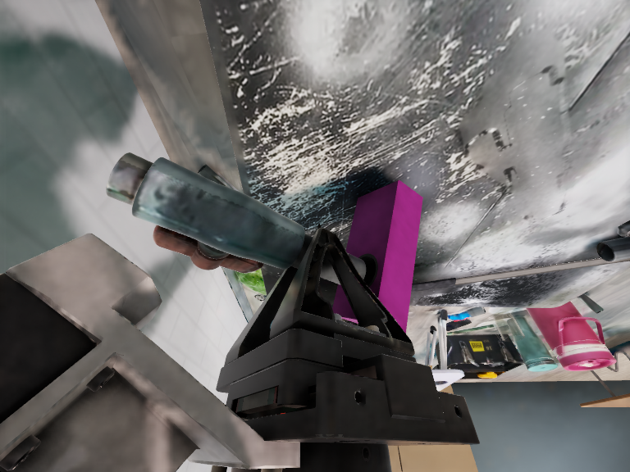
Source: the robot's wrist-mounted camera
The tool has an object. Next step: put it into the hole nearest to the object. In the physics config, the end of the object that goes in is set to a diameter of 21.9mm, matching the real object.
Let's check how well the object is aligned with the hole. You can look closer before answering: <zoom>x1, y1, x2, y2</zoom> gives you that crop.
<zoom>240, 190, 410, 360</zoom>
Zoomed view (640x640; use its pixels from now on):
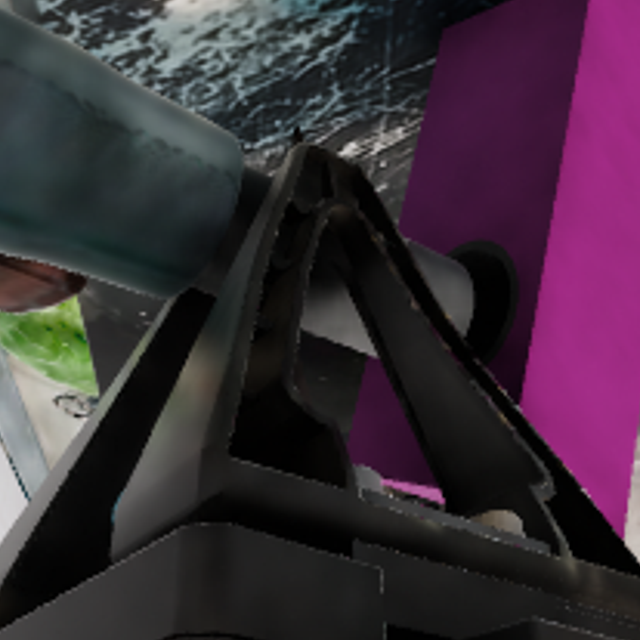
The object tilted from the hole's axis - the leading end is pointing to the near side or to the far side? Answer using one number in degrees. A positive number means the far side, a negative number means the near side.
0
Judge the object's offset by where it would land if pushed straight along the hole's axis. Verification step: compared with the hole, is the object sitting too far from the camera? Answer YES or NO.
NO
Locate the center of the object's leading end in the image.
(433, 315)
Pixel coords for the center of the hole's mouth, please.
(461, 309)
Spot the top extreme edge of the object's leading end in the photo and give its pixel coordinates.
(456, 261)
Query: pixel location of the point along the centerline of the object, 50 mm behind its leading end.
(203, 219)
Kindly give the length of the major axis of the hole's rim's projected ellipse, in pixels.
130 px
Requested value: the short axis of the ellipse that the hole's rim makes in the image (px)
84 px
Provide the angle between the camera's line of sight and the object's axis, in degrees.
52°
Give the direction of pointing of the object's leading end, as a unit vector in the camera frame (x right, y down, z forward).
[0.82, 0.38, 0.43]
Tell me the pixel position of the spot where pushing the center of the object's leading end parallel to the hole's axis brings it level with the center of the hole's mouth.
(463, 328)
